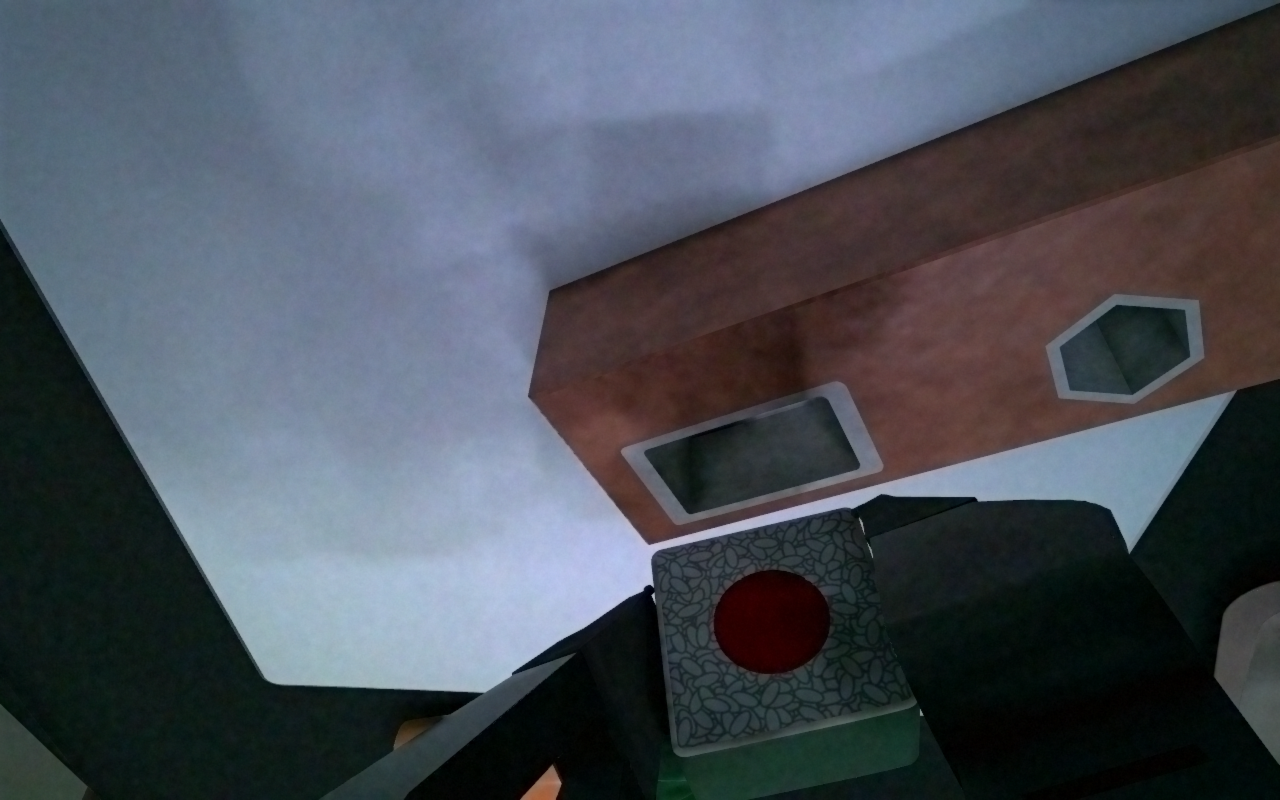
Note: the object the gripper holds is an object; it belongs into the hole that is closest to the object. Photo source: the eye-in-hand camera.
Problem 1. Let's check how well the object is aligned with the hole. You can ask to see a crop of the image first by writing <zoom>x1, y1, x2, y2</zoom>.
<zoom>450, 290, 960, 800</zoom>
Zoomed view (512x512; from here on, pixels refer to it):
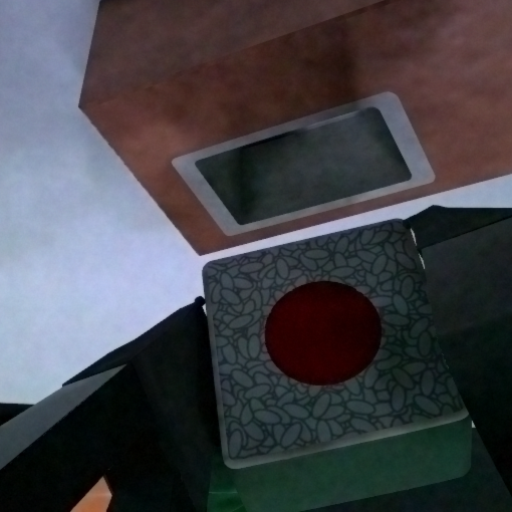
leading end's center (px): (308, 268)
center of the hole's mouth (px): (303, 170)
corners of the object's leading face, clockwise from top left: (199, 260), (405, 213), (410, 276), (221, 318)
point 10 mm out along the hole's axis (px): (305, 208)
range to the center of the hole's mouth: 18.0 cm
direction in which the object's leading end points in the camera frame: [-0.12, -0.70, 0.70]
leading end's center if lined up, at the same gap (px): (308, 268)
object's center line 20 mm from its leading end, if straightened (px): (313, 368)
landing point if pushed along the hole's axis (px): (303, 170)
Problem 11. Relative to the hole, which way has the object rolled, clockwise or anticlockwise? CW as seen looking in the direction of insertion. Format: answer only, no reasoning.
clockwise
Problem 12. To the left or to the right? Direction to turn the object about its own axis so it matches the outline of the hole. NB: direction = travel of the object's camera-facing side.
left
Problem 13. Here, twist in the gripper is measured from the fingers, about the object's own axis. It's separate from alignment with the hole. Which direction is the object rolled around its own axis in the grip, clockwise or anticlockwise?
clockwise
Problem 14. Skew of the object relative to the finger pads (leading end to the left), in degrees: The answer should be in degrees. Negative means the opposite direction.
1
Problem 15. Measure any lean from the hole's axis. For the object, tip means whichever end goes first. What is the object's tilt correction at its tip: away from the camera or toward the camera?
The tip needs 2° away from the camera.
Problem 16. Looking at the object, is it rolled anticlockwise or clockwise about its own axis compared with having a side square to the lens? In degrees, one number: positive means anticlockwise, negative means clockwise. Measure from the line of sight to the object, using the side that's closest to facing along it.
-1
